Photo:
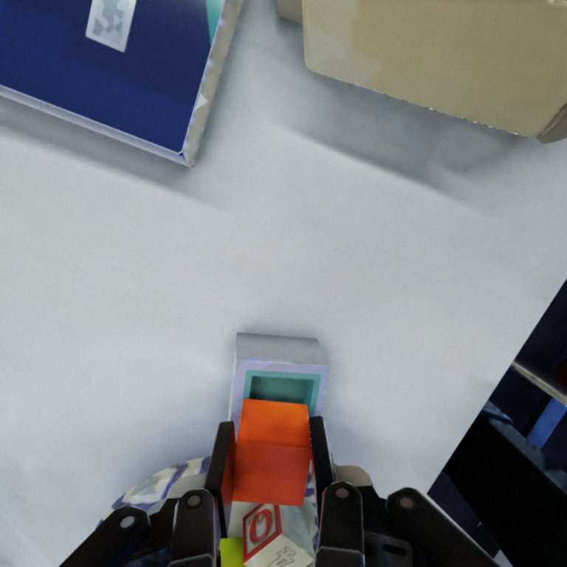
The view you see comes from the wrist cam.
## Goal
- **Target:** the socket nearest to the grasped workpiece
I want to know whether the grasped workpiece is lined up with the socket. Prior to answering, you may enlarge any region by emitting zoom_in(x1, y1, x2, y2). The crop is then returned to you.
zoom_in(180, 350, 330, 500)
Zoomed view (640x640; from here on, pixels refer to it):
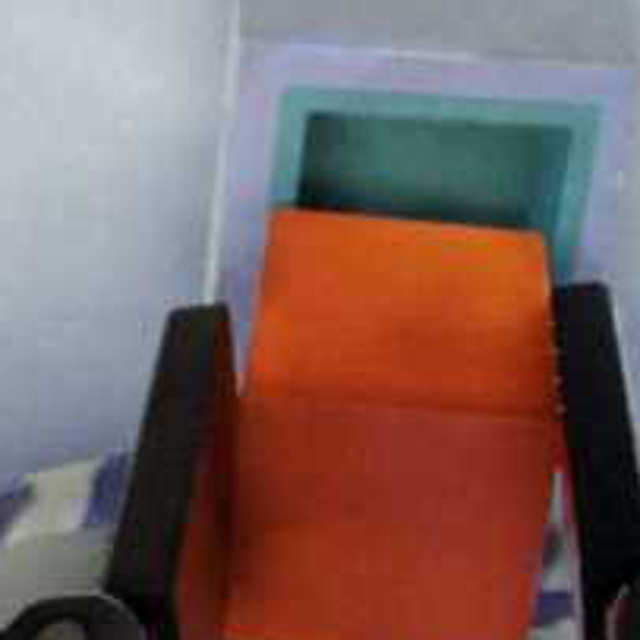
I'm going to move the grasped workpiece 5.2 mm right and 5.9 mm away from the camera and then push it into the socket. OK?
No. That move goes the wrong way. Swing the grasped workpiece's tail end 6 deg right, pivoting on its leading end. Shift the grasped workpiece 5.2 mm right and 5.9 mm toward the camera. Then push it straight in.
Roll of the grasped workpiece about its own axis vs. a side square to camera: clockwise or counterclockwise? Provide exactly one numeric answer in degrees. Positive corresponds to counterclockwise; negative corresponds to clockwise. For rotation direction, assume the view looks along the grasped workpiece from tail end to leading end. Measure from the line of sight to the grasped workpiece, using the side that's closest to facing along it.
-5
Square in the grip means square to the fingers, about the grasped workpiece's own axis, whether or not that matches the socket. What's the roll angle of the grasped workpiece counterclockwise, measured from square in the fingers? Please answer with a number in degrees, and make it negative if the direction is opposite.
-10
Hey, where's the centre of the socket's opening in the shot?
[424, 235]
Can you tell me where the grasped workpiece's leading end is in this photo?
[392, 329]
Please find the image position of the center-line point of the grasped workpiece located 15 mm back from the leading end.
[389, 426]
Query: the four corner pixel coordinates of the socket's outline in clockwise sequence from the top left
[306, 110], [573, 127], [535, 352], [278, 342]
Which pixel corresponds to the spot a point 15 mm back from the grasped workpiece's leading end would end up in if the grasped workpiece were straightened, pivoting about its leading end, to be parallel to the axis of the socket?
[404, 423]
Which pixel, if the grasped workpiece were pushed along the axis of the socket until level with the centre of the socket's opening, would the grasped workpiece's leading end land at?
[387, 287]
